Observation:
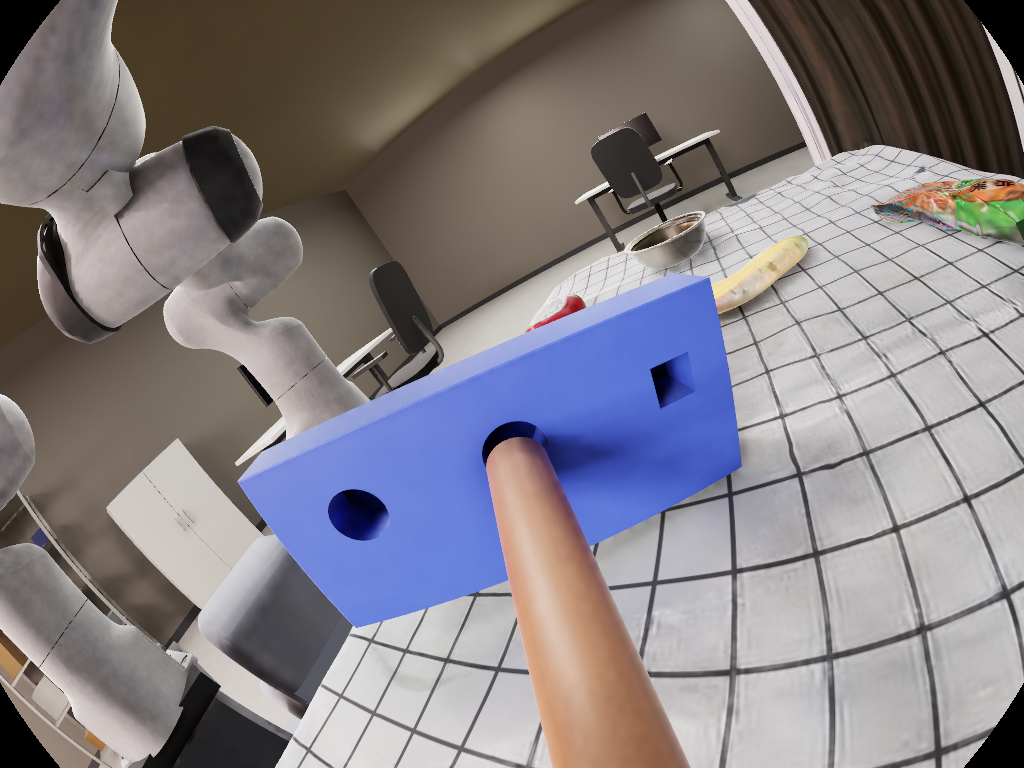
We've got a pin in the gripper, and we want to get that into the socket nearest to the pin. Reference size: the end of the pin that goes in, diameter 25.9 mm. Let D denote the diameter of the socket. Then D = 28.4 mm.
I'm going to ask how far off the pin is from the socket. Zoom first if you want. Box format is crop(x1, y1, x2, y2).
crop(390, 350, 700, 660)
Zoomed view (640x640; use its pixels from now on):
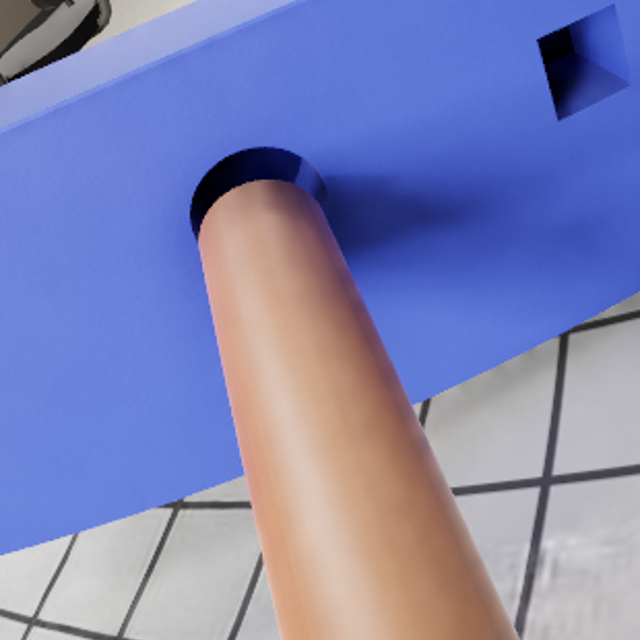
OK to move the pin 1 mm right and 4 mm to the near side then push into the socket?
Not yet. Tilt the pin's tail end 4° to the near side, pivoting on its leading end. Then make that move, and guide it straight in.
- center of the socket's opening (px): [260, 211]
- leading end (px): [262, 233]
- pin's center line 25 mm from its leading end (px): [286, 306]
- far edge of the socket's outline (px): [280, 267]
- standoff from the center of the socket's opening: 2 mm
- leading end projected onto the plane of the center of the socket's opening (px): [260, 227]
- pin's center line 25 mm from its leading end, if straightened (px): [285, 299]
